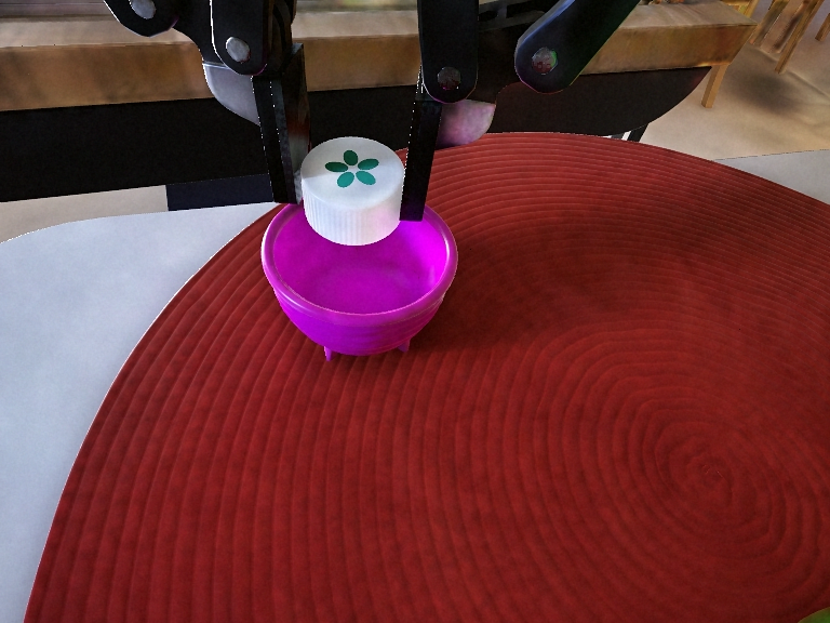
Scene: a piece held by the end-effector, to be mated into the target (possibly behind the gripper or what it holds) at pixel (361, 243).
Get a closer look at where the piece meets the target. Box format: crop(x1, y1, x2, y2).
crop(160, 60, 510, 410)
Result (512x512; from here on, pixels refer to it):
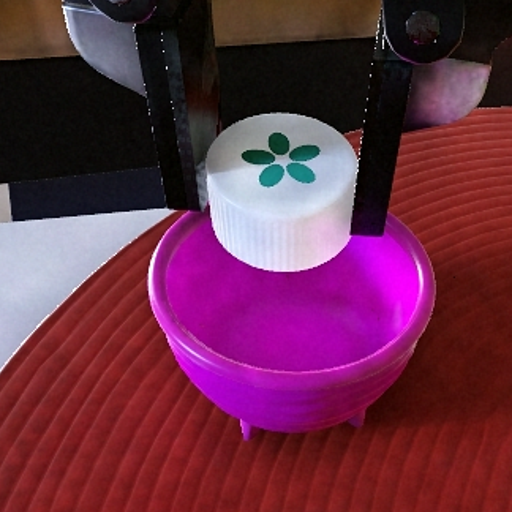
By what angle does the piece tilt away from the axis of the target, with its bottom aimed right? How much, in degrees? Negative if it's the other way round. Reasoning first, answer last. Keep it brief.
Bottom at (284, 219)
10 mm back along its center line: (283, 183)
If it were straight, that would be at (284, 180)
The difference has a component of 0.7 px left
At about 5.07 px/mm, that's 0.7 / 5.07 = 0.1 mm
Its back end leans asin(0.1 / 10) = 1° that way, so its bottom points right
Answer: +1
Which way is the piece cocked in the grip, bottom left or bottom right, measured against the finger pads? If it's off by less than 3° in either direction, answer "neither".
neither
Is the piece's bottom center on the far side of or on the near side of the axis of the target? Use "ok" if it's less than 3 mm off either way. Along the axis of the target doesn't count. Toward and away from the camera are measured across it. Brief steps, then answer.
Bottom at (284, 219), target at (294, 268)
Gap along the axis ≈ 4.9 mm
Pushed straight in, it lands at (284, 237)
Its miss has a component of 31.0 px to the far side
Scale that way ≈ 3.22 px/mm
Offset = 31.0 / 3.22 = 9.6 mm
Answer: far side
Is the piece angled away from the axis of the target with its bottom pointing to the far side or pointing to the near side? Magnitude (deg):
far side, 6°
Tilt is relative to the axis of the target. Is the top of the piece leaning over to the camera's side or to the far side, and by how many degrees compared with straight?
To the camera's side, 6 degrees.
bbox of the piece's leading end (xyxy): [212, 170, 354, 274]
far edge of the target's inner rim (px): (294, 187)
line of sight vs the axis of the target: 46°
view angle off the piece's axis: 44°
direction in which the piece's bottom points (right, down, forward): [-0.09, 0.53, 0.84]
